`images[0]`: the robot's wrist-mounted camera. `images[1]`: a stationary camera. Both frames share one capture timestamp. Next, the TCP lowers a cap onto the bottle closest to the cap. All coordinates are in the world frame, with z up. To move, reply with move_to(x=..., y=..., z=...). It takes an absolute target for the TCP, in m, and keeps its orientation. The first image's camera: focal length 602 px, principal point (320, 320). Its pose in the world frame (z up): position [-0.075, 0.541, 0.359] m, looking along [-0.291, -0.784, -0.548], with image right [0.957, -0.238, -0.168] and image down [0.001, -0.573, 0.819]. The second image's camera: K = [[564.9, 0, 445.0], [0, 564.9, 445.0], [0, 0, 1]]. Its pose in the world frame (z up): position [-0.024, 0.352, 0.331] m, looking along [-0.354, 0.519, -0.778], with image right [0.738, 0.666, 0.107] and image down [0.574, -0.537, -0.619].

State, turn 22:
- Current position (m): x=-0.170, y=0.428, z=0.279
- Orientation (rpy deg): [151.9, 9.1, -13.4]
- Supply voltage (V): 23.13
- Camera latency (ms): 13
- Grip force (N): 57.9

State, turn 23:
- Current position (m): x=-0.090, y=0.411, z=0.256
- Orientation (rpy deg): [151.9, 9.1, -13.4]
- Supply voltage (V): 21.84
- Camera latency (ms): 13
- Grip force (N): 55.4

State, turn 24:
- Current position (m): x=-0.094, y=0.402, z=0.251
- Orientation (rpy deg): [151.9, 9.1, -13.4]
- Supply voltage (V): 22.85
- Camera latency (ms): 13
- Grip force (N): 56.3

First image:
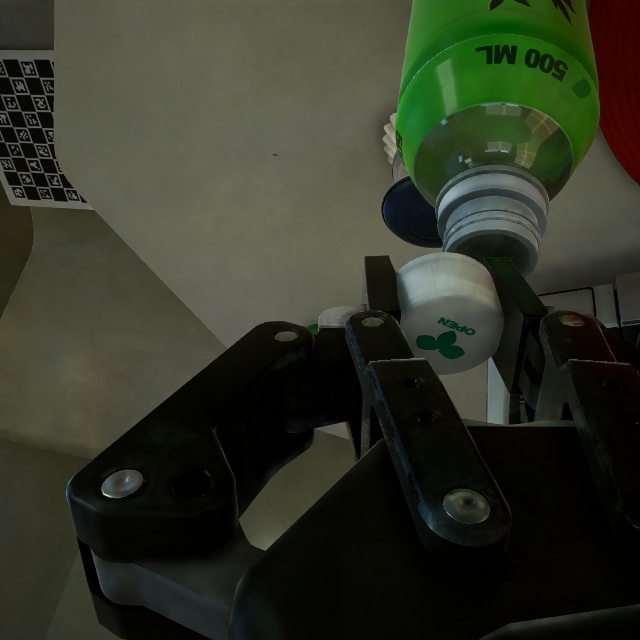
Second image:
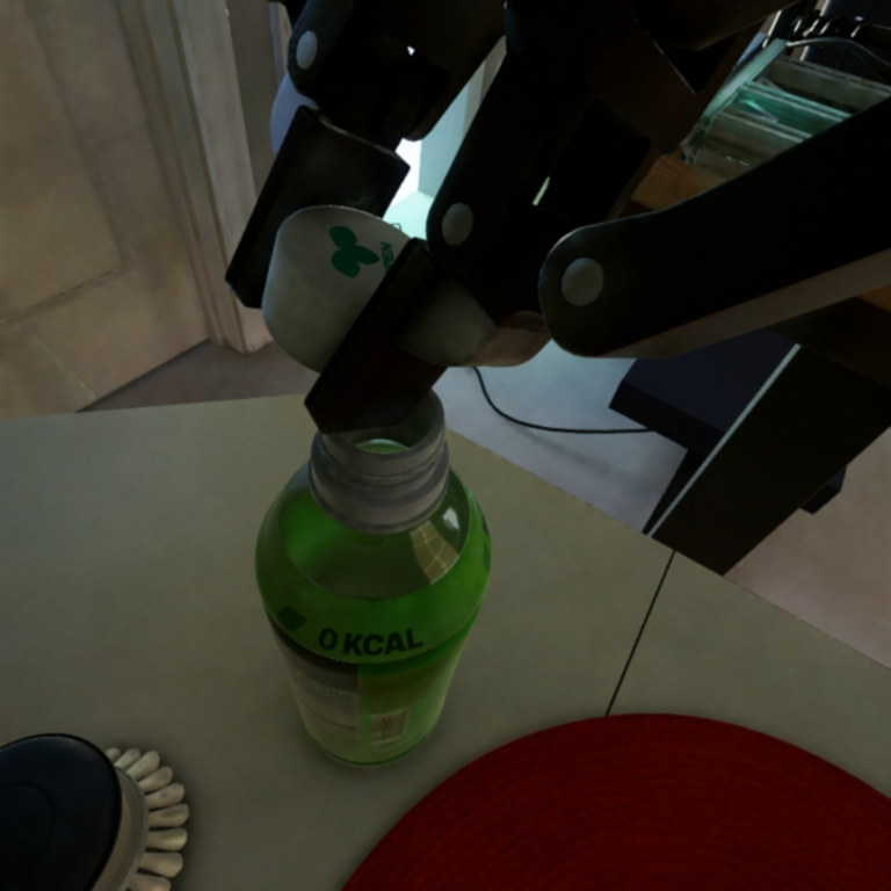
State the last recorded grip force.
56.3 N
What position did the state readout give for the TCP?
x=-0.094, y=0.402, z=0.251
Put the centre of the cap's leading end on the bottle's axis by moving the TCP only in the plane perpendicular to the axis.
move_to(x=-0.080, y=0.401, z=0.251)
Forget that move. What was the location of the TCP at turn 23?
x=-0.090, y=0.411, z=0.256
